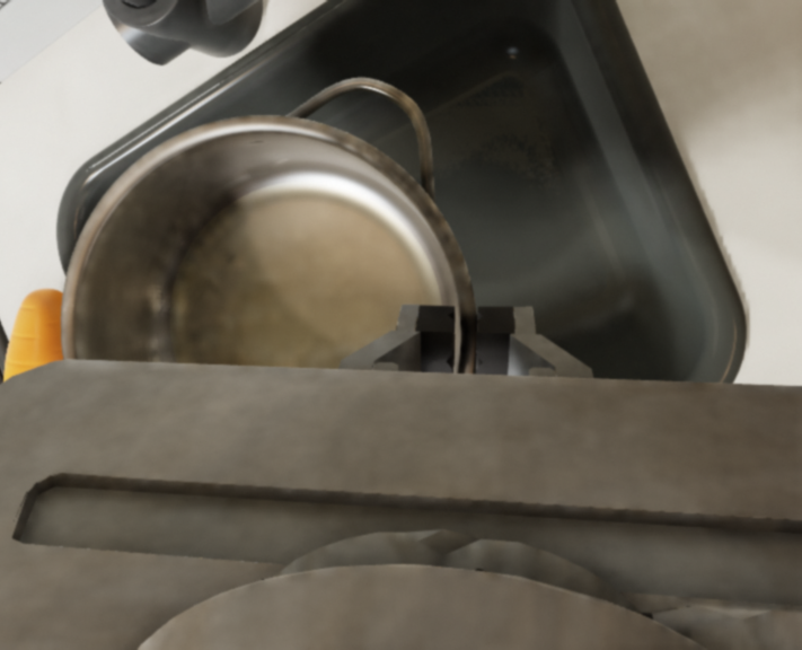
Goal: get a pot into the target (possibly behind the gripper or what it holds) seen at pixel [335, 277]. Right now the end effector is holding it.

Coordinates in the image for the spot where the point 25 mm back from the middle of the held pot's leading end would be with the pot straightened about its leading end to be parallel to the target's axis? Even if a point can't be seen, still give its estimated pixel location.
(268, 336)
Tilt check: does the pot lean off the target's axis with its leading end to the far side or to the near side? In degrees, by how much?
14.2° to the far side
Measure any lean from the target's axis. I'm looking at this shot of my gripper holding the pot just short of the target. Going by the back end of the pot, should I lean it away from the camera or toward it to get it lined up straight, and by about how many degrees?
Away from the camera, 14.2°
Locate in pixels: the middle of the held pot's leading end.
(304, 322)
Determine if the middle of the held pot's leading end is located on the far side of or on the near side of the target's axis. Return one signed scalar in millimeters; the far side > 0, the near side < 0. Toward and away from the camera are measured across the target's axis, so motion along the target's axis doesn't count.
8
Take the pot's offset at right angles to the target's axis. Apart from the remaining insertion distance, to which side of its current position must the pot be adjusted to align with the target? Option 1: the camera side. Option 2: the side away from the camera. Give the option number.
1
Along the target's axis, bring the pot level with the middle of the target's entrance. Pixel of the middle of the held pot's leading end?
(326, 314)
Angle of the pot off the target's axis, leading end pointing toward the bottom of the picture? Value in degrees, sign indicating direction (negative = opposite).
2.1
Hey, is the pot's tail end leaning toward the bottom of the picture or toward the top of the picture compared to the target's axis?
up
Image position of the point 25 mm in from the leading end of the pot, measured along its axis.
(284, 328)
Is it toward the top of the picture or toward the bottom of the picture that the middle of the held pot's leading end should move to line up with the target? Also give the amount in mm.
12 mm up
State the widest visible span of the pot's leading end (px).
276
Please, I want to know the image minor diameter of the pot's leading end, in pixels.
266
